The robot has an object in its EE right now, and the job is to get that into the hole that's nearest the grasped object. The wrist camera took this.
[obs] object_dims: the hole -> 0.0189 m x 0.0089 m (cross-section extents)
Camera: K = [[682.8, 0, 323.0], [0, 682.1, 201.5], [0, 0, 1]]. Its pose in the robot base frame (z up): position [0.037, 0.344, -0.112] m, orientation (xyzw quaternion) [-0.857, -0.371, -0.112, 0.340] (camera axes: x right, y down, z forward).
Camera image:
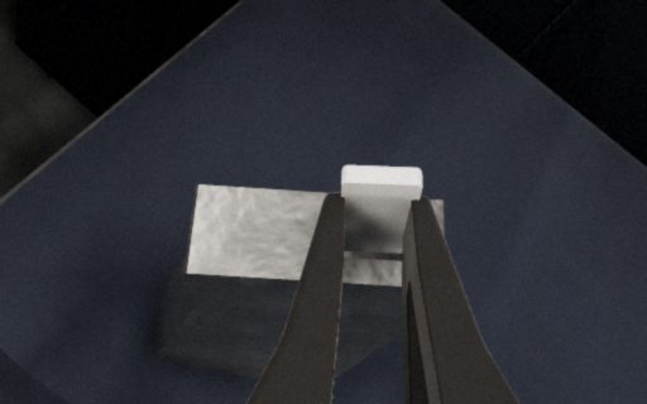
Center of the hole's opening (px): (369, 239)
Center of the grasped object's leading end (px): (372, 243)
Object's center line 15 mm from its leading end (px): (377, 209)
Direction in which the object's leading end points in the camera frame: [0.00, 0.48, 0.88]
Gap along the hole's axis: 2.1 mm
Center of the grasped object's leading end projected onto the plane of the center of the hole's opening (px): (371, 246)
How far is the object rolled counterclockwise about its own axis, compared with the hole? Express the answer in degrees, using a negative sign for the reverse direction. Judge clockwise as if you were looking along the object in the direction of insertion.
0
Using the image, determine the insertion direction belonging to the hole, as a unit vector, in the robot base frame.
[0.19, 0.38, -0.90]
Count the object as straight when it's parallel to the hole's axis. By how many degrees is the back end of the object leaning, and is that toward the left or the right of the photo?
5°, toward the left.
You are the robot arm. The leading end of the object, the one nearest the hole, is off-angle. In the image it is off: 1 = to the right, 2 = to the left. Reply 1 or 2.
1
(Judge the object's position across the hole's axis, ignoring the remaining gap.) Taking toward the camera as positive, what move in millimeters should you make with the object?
-1.5 mm
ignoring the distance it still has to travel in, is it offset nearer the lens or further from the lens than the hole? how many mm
nearer the lens, 1.5 mm
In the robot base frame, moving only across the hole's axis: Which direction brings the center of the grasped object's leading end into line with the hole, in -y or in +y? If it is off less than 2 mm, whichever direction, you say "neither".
neither
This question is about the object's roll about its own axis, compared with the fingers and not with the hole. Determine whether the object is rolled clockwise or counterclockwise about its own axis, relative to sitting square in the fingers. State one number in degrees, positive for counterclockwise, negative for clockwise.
-1
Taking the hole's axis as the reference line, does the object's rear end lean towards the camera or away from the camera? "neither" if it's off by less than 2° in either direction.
Away
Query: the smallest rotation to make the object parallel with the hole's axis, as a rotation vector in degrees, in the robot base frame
[2, 5, 3]
